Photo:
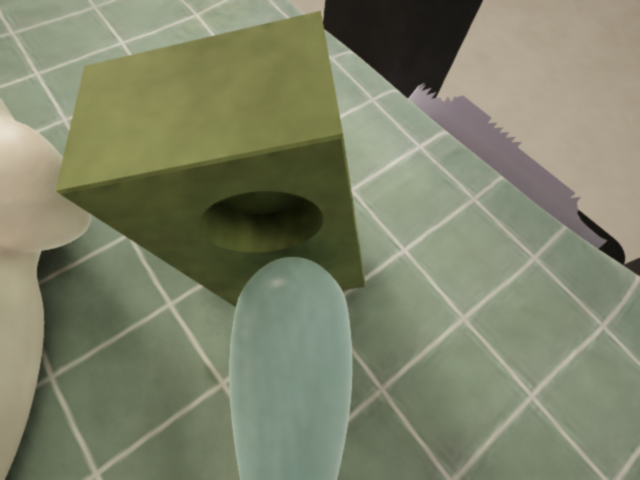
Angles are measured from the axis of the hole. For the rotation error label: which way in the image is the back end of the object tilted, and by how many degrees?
Left, 6°
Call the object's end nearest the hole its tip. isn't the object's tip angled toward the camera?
yes
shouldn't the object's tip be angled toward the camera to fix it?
no
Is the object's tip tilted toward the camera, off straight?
Yes.
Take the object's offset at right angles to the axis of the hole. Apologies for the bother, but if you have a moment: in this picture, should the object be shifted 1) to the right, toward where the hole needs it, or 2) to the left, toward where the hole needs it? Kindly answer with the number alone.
2
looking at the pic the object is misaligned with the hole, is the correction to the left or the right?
to the left
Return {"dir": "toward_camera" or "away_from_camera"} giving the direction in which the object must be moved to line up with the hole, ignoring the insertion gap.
{"dir": "toward_camera"}
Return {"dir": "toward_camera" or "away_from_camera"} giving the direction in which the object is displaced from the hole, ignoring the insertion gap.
{"dir": "away_from_camera"}
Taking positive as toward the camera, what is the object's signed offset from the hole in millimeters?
-15.1 mm
